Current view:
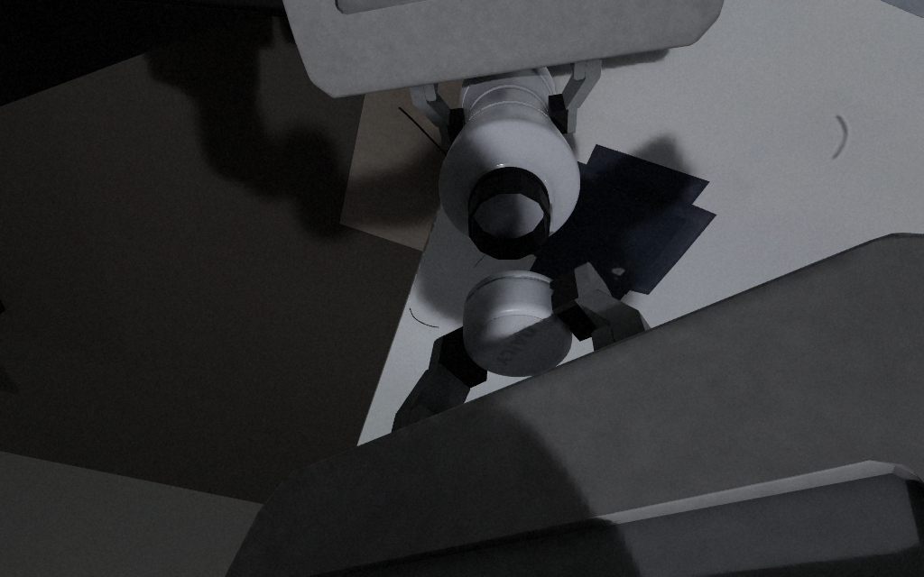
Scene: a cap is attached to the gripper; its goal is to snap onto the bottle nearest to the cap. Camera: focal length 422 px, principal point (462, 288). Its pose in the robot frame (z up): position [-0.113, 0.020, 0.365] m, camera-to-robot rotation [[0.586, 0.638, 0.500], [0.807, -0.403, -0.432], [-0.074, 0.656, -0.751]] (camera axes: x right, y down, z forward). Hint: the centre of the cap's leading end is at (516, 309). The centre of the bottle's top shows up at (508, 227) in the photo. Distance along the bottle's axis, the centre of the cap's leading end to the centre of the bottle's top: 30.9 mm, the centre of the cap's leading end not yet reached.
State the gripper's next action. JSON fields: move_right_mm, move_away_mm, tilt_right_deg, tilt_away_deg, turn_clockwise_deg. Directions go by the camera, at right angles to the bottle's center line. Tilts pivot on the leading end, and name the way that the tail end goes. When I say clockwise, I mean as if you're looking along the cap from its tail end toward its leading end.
{"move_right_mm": -2.1, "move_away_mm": -17.8, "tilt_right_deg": 0, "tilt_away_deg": 0, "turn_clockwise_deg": 0}

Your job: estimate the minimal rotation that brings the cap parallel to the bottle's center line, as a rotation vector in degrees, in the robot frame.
[0, 0, 0]

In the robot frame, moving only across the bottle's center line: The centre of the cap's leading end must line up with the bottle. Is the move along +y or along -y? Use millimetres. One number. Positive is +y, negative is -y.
7.2

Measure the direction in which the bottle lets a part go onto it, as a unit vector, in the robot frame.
[0.00, 0.00, -1.00]

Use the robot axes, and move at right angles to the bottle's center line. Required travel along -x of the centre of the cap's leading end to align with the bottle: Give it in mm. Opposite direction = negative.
16.4

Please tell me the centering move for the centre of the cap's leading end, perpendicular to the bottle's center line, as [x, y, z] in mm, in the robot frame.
[-16.4, 7.2, 0.0]

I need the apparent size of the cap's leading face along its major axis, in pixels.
105

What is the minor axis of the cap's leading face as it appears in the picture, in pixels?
75

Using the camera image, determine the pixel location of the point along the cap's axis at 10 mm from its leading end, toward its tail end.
(516, 328)

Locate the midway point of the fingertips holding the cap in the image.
(516, 312)

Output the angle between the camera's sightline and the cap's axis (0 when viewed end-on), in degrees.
44

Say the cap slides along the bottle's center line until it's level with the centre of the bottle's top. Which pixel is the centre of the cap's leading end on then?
(514, 261)

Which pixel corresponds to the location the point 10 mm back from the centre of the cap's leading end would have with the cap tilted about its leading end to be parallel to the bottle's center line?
(516, 328)

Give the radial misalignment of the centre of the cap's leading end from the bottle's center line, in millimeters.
17.9
